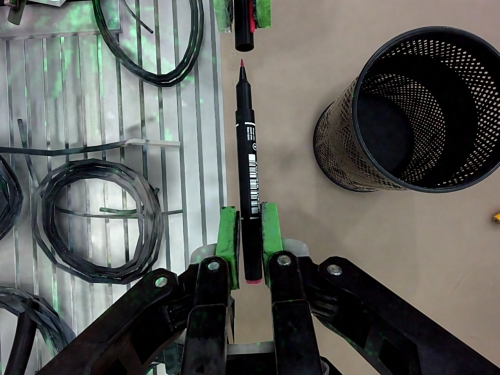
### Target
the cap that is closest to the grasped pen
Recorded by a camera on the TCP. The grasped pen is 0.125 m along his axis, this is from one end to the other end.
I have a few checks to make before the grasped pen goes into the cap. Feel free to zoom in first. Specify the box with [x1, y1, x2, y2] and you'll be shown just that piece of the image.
[170, 20, 270, 120]
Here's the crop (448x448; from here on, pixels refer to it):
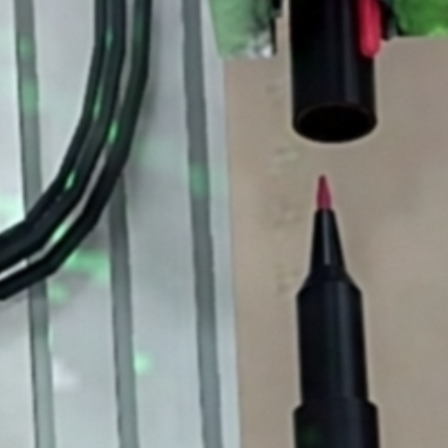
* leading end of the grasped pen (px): [322, 175]
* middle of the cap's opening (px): [334, 123]
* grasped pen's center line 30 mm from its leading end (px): [335, 404]
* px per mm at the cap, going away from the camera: 3.9
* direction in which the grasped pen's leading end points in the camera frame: [-0.05, -0.99, 0.09]
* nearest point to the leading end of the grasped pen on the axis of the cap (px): [336, 168]
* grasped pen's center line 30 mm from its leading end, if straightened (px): [331, 411]

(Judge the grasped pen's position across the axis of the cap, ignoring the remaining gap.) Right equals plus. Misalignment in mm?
-1.8 mm

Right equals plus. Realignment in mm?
1.8 mm

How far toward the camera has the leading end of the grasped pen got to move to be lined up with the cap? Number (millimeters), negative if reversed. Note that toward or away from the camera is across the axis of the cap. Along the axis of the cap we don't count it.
+1.9

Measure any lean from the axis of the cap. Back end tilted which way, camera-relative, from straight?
Toward the camera.
